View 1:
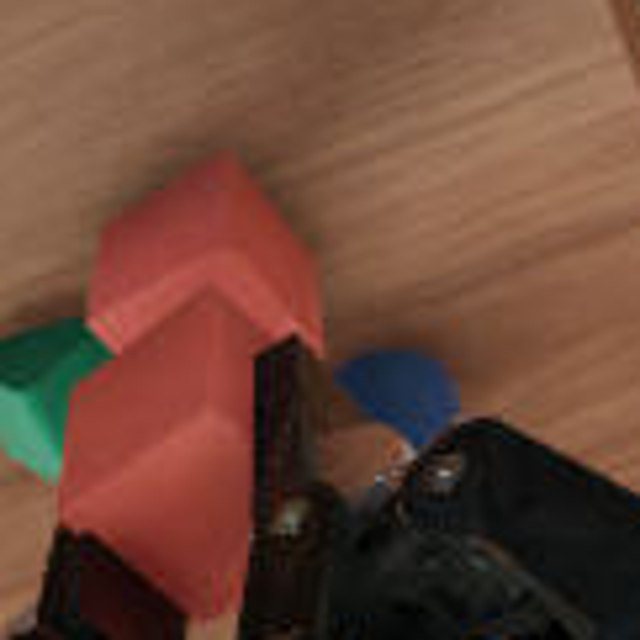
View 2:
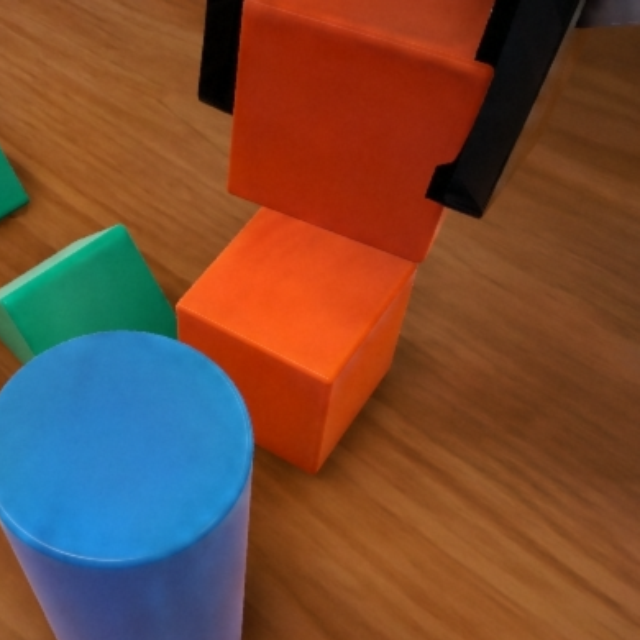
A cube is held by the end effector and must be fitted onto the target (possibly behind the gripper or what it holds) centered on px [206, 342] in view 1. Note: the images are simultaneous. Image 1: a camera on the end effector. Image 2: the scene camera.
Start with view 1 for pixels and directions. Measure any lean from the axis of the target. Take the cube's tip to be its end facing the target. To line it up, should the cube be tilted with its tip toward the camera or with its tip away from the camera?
Tilt it 3° with its tip toward the camera.

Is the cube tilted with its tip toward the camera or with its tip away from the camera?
It's tilted 3° with its tip away from the camera.

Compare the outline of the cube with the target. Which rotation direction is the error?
Counterclockwise

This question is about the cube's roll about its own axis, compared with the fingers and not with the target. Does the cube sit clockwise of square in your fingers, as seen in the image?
No

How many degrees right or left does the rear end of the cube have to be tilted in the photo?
2° left.

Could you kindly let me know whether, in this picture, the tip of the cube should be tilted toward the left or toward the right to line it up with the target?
The tip should be tilted toward the right.

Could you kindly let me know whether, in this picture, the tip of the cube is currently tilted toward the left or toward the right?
The tip is tilted toward the left.

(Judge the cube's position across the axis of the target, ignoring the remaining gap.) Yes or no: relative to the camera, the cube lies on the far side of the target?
No

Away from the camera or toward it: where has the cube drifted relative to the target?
Toward it
